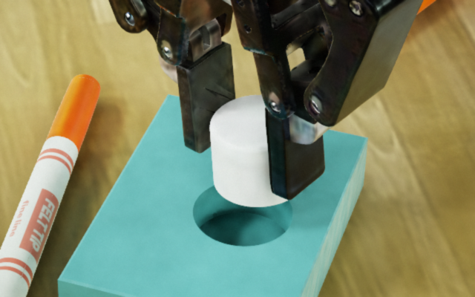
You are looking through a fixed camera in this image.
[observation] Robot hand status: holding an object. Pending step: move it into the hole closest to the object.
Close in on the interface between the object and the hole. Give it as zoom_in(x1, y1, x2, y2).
zoom_in(160, 27, 430, 297)
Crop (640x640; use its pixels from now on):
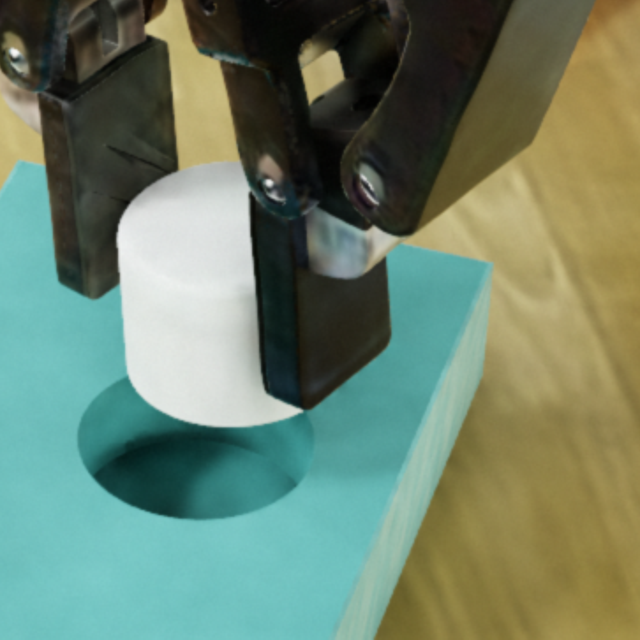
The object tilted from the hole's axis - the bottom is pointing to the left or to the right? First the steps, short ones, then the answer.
Bottom at [238, 357]
20 mm back along its center line: [230, 252]
If it were straight, that would be at [243, 255]
The difference has a component of 12.5 px to the left
At about 6.67 px/mm, that's 12.5 / 6.67 = 1.9 mm
Its upper end leans asin(1.9 / 20) = 5° that way, so its bottom points to the right
Answer: right
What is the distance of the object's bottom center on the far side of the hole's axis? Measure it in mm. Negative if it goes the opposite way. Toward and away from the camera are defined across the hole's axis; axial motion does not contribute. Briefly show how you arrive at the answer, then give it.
Bottom at [238, 357], hole at [196, 439]
Gap along the axis ≈ 10.6 mm
Pushed straight in, it lands at [236, 409]
Its miss has a component of 32.0 px further from the camera
Scale that way ≈ 4.25 px/mm
Offset = 32.0 / 4.25 = 7.5 mm
Answer: +7.5
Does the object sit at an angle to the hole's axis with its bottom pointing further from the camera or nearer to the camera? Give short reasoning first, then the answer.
Bottom at [238, 357]
20 mm back along its center line: [230, 252]
If it were straight, that would be at [243, 255]
The difference has a component of 2.3 px further from the camera
At about 4.14 px/mm, that's 2.3 / 4.14 = 0.6 mm
Its upper end leans asin(0.6 / 20) = 2° that way, so its bottom points nearer to the camera
Answer: nearer
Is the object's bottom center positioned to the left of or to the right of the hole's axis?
right
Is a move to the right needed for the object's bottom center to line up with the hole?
no
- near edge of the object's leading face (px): [235, 428]
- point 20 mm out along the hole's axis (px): [200, 339]
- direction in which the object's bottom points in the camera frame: [0.07, 0.80, 0.60]
